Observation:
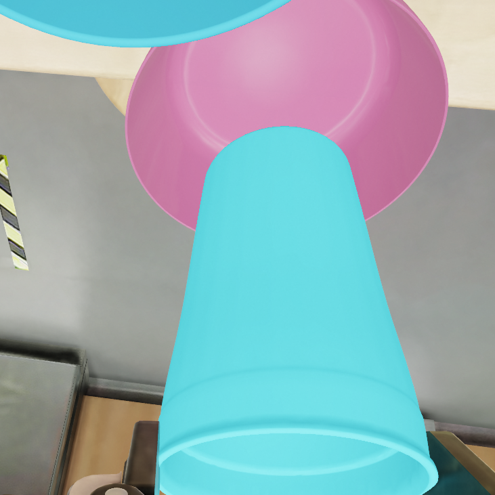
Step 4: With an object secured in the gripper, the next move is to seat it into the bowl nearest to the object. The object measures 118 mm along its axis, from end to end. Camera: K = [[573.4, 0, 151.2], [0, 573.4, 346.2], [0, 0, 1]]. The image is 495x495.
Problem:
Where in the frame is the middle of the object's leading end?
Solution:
[275, 182]
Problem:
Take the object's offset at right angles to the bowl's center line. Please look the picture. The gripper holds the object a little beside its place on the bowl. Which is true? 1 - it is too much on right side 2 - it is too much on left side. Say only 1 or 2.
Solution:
2
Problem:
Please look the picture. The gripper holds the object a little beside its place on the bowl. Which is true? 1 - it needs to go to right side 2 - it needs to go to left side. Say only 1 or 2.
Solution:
1
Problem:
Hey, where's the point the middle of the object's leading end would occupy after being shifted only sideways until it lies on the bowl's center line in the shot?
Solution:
[278, 171]
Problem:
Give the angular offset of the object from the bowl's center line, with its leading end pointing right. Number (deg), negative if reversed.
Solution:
-0.3
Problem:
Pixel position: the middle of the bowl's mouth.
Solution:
[277, 140]
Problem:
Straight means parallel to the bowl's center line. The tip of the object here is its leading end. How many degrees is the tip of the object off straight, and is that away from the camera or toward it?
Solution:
2.4°, toward the camera
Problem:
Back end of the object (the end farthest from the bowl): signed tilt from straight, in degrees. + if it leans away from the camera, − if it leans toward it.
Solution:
2.4°
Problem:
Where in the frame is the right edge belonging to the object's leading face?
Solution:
[348, 176]
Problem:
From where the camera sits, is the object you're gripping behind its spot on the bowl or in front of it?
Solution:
Behind
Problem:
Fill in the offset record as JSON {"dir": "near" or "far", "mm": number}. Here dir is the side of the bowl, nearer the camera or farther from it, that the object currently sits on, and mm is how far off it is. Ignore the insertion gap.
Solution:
{"dir": "far", "mm": 5}
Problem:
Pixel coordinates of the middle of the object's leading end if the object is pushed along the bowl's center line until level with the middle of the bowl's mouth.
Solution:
[275, 151]
